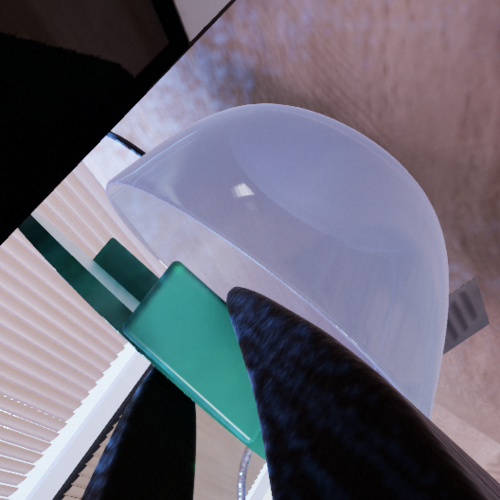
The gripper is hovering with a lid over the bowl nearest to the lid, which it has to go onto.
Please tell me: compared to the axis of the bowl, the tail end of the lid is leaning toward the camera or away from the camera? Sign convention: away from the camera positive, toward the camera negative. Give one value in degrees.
3

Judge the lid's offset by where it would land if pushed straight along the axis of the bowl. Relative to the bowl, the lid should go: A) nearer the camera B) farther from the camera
A

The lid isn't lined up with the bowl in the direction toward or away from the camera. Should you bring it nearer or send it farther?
Nearer
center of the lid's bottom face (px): (169, 276)
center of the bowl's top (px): (231, 298)
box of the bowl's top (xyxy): [104, 181, 426, 439]
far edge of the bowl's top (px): (211, 310)
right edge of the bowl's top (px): (396, 434)
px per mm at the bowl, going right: 2.7
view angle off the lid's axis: 86 degrees
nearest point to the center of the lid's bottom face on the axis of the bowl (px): (219, 315)
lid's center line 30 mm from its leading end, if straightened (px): (124, 333)
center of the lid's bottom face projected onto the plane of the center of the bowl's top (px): (180, 261)
